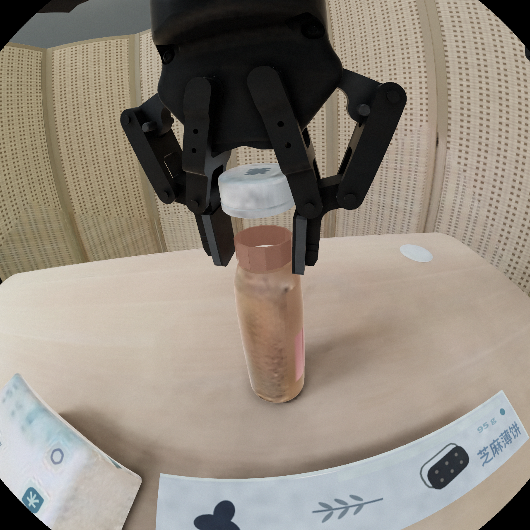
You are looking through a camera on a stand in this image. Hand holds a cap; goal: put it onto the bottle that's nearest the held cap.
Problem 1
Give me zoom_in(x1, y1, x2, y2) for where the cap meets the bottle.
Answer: zoom_in(200, 150, 340, 290)
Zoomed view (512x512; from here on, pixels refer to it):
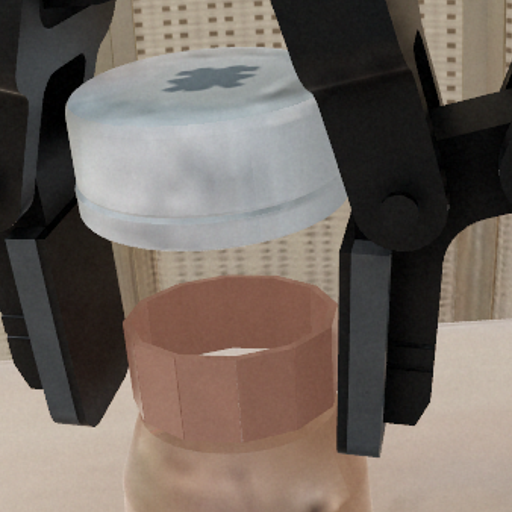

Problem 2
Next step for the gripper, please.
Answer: Tilt the cap's top 8° farther from the camera, pivoting on its lower end. Move the cap 1.0 mm right and 3.0 mm farther from the camera. Then push it straight on.

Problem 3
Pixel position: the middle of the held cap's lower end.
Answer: (215, 189)

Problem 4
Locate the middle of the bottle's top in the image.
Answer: (230, 311)

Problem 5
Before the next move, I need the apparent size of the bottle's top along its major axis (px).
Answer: 214 px

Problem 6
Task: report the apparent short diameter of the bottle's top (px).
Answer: 85 px

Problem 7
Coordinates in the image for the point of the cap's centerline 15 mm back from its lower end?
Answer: (204, 94)

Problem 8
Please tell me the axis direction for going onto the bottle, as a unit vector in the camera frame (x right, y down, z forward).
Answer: [0.06, 0.86, 0.51]

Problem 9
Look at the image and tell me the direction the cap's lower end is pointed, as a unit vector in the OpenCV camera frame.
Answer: [0.09, 0.78, 0.62]

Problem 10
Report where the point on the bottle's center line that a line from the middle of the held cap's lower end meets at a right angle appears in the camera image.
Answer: (220, 183)

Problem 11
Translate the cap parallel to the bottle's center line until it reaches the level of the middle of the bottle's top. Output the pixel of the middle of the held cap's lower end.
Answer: (224, 319)

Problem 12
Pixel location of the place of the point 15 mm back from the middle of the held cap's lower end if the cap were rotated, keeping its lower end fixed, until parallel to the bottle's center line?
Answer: (207, 91)
